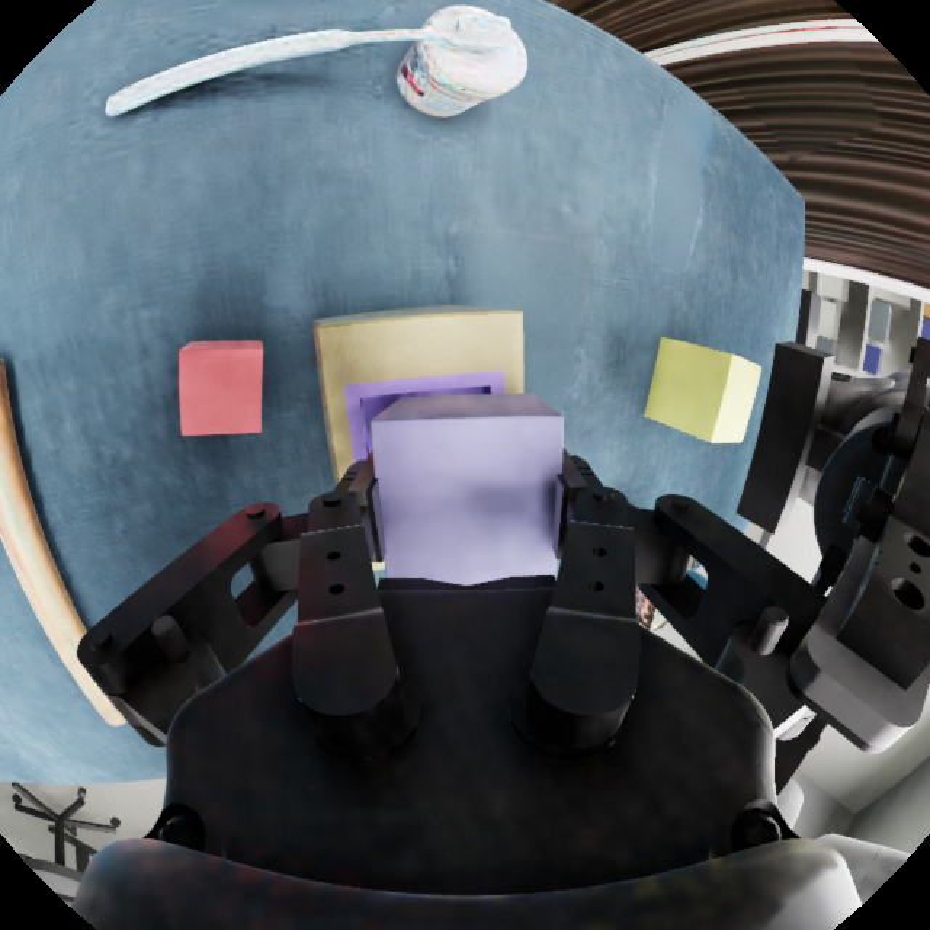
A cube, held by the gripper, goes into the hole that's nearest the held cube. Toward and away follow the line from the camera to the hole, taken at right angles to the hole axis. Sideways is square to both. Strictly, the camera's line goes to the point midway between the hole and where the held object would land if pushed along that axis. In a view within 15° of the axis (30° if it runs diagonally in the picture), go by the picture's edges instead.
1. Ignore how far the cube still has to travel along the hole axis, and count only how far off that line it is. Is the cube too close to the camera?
No.
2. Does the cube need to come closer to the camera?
Yes.
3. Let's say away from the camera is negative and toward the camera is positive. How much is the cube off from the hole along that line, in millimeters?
-5.2 mm
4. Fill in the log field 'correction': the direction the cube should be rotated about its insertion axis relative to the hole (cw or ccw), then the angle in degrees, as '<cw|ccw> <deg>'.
ccw 2
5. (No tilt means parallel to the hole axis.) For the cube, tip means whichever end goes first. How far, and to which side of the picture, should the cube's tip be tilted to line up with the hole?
9° to the left
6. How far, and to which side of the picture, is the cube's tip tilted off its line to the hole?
9° to the right
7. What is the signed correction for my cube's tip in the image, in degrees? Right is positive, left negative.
-9°
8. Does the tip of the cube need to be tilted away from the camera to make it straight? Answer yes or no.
no
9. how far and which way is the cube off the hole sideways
12.5 mm right
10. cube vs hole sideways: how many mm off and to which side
12.5 mm, right
